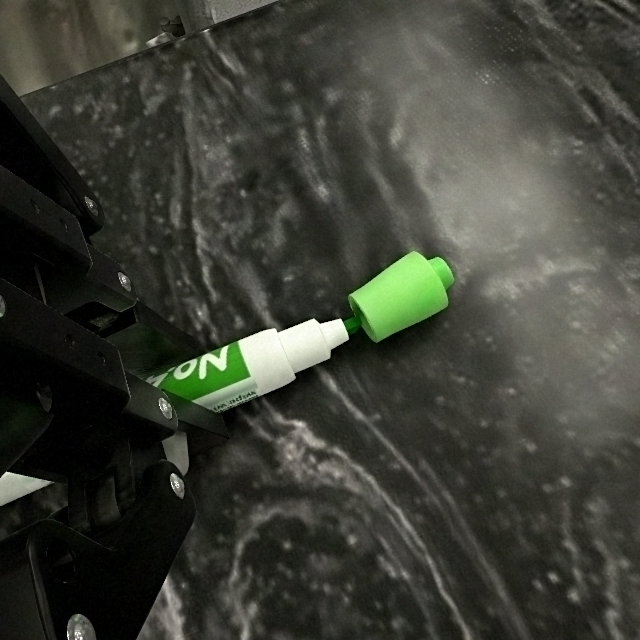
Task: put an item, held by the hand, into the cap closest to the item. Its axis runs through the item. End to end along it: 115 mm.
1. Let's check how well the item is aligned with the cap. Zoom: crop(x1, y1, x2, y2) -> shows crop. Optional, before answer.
crop(240, 240, 410, 410)
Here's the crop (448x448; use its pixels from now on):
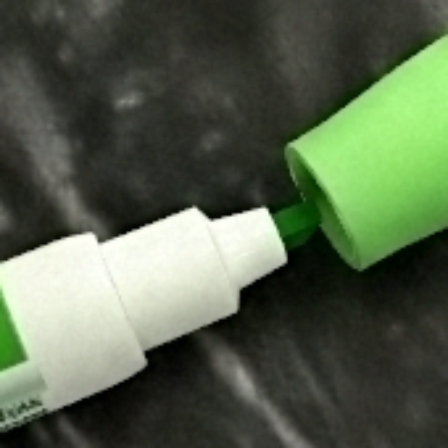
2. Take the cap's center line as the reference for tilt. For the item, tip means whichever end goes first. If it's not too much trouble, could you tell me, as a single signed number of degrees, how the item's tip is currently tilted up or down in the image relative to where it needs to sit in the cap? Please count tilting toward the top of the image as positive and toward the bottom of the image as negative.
-8°
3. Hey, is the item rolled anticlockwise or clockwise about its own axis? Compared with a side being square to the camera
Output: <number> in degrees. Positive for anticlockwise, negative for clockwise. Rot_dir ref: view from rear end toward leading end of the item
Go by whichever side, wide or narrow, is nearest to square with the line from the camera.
19
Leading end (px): (318, 213)
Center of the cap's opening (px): (322, 209)
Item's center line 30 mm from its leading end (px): (58, 320)
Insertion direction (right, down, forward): [0.86, -0.50, 0.12]
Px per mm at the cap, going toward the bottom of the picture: 9.4
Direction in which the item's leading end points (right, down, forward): [0.92, -0.38, 0.06]
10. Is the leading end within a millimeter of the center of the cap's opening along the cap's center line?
Yes
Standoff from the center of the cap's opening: 0.5 mm
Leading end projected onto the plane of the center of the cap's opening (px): (322, 211)
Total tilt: 9°
